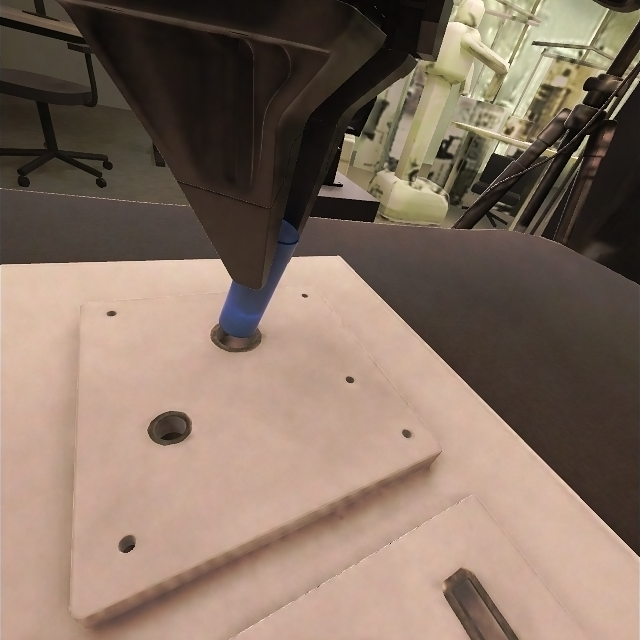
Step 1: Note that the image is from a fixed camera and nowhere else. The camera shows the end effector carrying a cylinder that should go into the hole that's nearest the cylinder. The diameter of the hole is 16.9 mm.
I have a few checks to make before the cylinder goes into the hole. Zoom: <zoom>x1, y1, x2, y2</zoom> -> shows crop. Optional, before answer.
<zoom>190, 270, 300, 380</zoom>
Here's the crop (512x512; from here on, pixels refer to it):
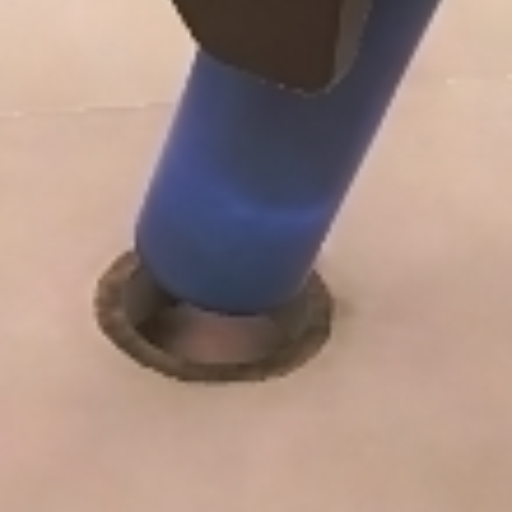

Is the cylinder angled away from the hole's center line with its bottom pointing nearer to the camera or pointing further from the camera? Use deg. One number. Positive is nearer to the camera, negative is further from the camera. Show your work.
If it were straight, the cylinder would be seen about 51° from end-on
It's seen about 44° from end-on
Its top leans 51 - 44 = 7° nearer to the camera, so its bottom points further from the camera
Final answer: -7

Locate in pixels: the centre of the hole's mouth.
(217, 301)

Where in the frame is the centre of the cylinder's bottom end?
(221, 251)

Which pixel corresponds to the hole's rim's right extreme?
(311, 309)

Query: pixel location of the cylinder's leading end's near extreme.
(212, 317)

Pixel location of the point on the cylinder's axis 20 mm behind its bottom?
(286, 95)

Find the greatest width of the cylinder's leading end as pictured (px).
179 px

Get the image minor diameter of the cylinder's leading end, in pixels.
125 px

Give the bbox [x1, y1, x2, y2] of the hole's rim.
[123, 244, 310, 364]

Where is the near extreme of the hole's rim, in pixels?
(211, 364)

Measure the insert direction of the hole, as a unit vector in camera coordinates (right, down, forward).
[-0.23, 0.78, 0.59]

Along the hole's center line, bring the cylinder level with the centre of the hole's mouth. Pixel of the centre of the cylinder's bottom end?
(216, 300)
